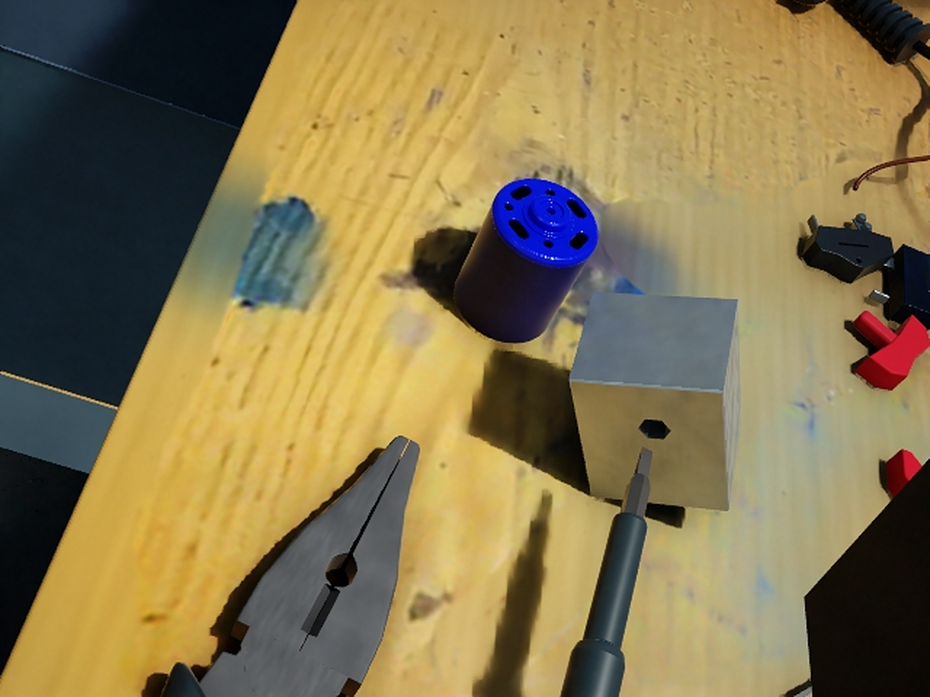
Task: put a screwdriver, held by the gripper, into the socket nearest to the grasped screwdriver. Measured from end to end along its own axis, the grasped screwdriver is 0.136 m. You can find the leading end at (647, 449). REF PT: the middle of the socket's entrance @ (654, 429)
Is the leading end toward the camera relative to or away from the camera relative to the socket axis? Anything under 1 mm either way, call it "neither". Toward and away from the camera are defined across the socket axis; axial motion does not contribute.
neither

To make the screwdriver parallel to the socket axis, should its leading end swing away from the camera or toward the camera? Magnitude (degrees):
away, 4°

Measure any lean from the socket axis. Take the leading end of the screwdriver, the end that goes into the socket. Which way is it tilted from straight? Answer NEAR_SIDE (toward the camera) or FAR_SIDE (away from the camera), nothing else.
NEAR_SIDE

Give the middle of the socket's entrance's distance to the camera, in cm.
24.4 cm

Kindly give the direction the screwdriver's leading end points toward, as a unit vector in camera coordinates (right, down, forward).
[0.29, -0.77, 0.57]

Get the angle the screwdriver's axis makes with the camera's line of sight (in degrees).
57°

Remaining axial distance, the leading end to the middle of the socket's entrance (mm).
6 mm

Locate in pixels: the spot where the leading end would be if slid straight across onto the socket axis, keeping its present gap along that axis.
(649, 451)

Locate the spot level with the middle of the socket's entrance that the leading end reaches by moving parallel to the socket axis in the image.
(651, 427)
